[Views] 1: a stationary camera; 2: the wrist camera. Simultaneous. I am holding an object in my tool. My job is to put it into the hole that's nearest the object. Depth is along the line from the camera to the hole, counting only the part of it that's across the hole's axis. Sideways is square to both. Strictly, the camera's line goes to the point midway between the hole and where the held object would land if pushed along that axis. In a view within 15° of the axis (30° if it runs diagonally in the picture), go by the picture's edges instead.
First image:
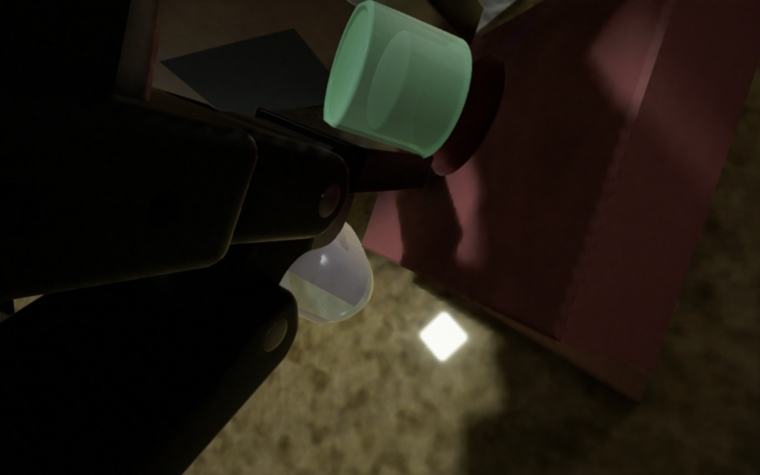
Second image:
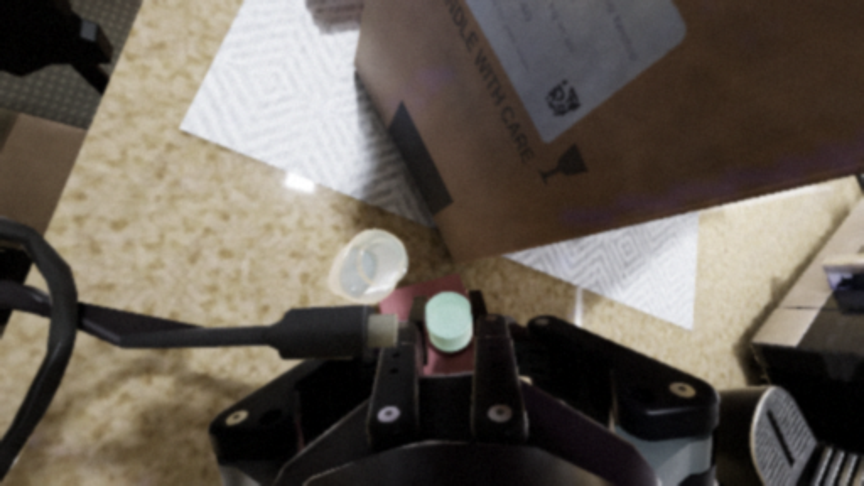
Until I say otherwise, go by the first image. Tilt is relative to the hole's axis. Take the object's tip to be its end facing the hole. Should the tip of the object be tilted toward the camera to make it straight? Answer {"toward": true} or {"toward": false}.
{"toward": true}

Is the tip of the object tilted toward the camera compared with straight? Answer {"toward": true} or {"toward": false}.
{"toward": false}

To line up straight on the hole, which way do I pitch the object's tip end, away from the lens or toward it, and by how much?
Toward the lens, 3°

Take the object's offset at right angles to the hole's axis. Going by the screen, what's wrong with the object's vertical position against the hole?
It's high

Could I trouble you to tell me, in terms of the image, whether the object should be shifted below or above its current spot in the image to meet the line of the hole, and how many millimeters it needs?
Below, 0.6 mm

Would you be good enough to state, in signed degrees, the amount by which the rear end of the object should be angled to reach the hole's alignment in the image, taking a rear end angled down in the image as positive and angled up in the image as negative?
-4°

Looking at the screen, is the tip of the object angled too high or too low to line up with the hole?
Too high

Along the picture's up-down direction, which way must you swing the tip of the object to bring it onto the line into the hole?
Downward
